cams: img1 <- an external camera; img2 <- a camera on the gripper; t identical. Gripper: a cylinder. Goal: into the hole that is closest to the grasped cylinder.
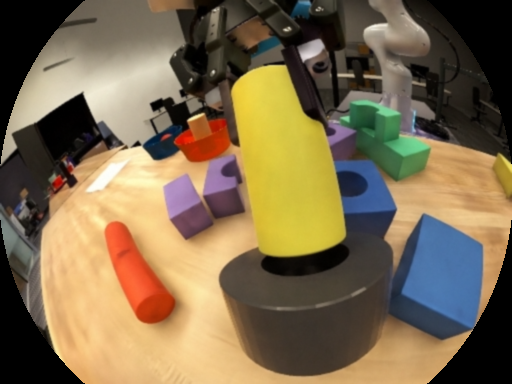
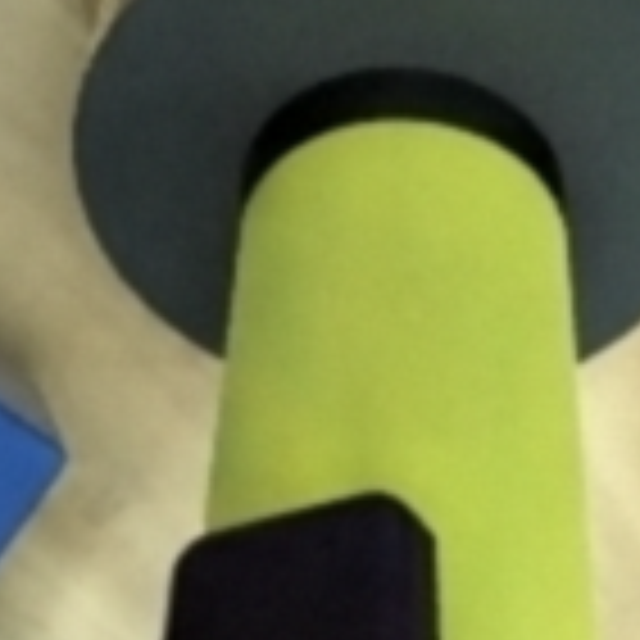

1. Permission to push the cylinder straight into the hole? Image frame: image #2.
Yes. It's lined up and straight, so push it straight in.
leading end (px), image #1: (302, 241)
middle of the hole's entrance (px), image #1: (304, 255)
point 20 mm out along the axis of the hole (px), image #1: (297, 212)
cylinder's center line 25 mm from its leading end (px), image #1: (292, 185)
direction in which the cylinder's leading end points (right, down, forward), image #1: [0.19, 0.98, -0.06]
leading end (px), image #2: (404, 250)
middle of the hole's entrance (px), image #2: (402, 210)
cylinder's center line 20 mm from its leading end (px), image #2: (403, 385)
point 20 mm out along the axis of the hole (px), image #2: (402, 335)
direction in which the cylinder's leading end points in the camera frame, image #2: [-0.01, -0.83, 0.55]
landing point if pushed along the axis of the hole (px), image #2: (404, 210)
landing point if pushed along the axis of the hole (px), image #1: (304, 255)
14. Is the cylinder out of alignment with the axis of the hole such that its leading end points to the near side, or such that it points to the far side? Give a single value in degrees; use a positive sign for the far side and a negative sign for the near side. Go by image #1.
-0.8
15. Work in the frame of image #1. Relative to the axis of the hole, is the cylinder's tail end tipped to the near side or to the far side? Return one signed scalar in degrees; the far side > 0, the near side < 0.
0.8
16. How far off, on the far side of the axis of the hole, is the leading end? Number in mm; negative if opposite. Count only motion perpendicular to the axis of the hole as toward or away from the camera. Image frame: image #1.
0
